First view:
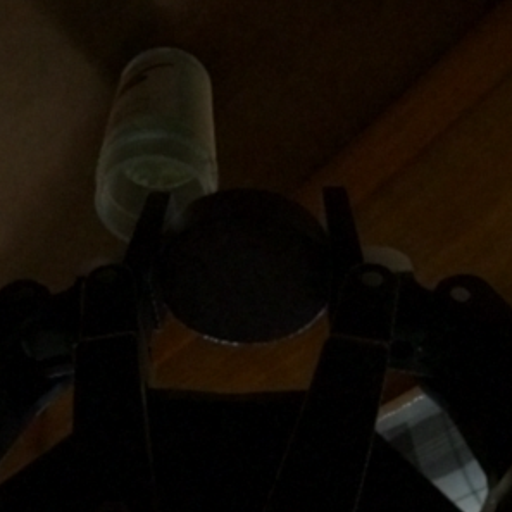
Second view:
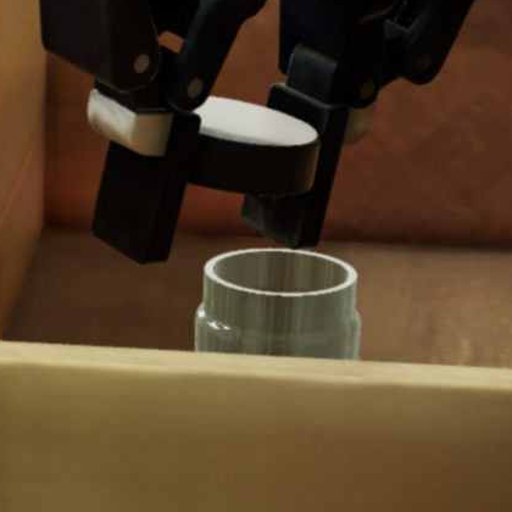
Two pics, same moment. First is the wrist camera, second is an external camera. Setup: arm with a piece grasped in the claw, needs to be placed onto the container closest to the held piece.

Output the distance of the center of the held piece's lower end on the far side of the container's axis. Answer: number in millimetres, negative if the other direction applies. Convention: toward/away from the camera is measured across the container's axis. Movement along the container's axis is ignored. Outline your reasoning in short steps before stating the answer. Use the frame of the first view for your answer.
The first view: leading end at (245, 257), container at (154, 205)
The second view: leading end at (222, 167), container at (280, 270)
Let g be the gap along the axis, d the offset away from the first view's camera, and s the offset to the right in the first view
s ≈ 25.9 mm
In the first view it looks 11.9 mm out along the axis: 0.63 g + 0.77 d - 0.1 s = 11.9
In the second view it looks 24.1 mm out along the axis: 0.95 g + 0.24 d - 0.19 s = 24.1
Solving: g = 32.5 mm, d = -7.8 mm
So: -7.8

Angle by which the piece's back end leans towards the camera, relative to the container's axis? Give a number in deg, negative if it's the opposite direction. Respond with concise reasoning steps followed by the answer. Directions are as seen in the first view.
If it were straight, the piece would be seen about 46° from end-on
It's seen about 41° from end-on
Its back end leans 46 - 41 = 5° closer to the camera, so its leading end points farther from the camera
So: 5

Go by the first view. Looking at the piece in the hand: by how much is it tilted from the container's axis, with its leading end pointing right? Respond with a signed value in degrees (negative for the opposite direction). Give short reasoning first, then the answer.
Leading end at (245, 257)
10 mm back along its center line: (244, 283)
If it were straight, that would be at (249, 285)
The difference has a component of 5.3 px left
At about 4.01 px/mm, that's 5.3 / 4.01 = 1.3 mm
Its back end leans asin(1.3 / 10) = 7° that way, so its leading end points right
So: 7
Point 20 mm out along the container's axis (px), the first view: (151, 249)
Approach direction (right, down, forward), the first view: [-0.04, -0.64, 0.77]
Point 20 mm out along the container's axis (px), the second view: (283, 194)
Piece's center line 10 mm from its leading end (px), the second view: (229, 127)
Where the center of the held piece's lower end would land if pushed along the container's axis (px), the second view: (217, 296)
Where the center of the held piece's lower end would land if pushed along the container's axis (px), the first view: (236, 182)

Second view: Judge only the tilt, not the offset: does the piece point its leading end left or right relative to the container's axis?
Left

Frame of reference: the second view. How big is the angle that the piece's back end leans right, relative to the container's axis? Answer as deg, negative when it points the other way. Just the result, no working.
9
